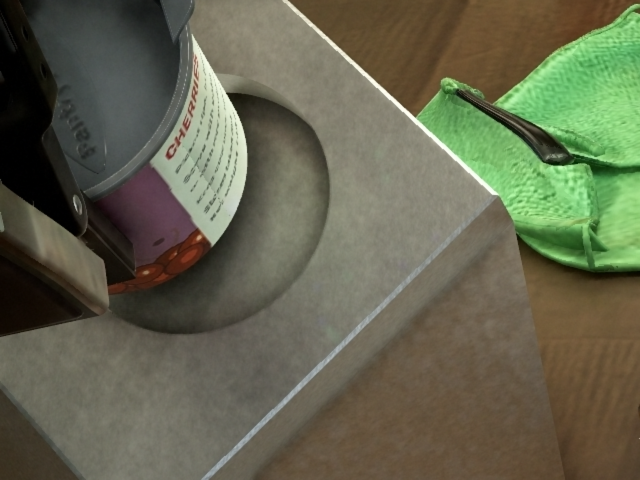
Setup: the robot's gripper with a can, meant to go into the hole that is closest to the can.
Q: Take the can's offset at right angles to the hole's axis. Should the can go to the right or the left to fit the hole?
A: It should go to the right.

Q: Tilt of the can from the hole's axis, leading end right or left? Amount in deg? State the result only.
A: 0°

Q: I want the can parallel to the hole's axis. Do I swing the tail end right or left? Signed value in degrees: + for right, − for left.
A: 0

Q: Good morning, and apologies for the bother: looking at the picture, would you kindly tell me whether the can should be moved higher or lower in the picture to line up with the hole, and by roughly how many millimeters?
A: Lower, by 7.8 mm

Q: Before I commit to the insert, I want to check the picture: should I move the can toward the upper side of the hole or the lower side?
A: Move it toward the lower side in the picture.

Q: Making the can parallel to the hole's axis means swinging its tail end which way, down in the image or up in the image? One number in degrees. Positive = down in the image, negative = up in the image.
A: 1

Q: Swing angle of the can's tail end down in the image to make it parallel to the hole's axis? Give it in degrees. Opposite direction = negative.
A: 1
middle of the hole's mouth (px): (194, 201)
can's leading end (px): (123, 173)
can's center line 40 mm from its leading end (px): (60, 103)
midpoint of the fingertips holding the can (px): (90, 139)
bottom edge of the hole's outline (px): (191, 336)
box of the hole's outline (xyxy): [63, 73, 329, 333]
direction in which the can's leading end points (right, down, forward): [0.26, 0.35, 0.90]
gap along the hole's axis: 2.9 mm
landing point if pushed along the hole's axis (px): (128, 177)
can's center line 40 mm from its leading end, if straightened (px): (58, 107)
